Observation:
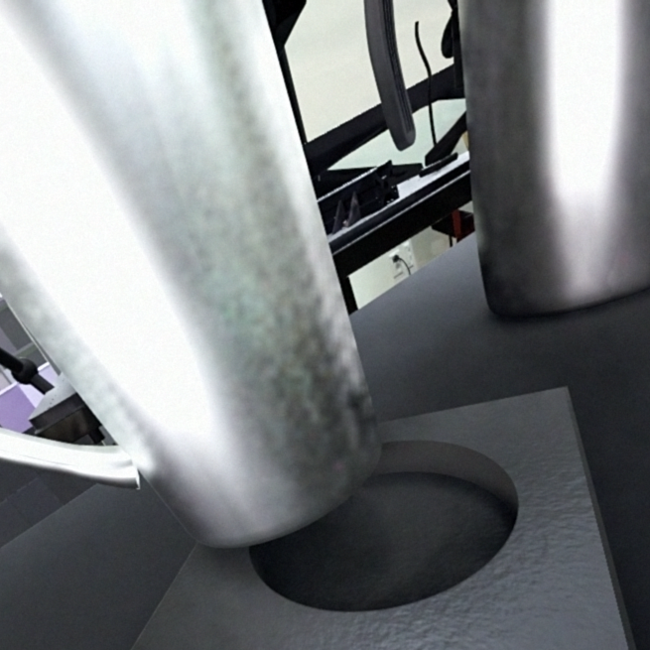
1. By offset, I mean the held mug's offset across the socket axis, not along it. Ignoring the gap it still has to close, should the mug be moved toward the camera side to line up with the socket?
Yes

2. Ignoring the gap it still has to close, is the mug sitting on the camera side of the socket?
No

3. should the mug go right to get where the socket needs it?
yes

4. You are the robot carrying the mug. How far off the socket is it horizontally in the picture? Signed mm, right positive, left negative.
-20.2 mm

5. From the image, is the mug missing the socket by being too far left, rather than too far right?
Yes

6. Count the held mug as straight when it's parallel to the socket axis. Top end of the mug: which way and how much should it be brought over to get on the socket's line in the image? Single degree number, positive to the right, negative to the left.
2.5°

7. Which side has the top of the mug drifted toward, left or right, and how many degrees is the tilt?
Left, 2.5°

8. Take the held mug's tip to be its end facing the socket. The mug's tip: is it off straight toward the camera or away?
Toward, by 4.6°.

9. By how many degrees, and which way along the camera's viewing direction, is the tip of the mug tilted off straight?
4.6° toward the camera

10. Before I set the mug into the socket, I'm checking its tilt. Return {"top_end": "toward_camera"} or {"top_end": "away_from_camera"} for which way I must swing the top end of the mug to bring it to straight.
{"top_end": "toward_camera"}
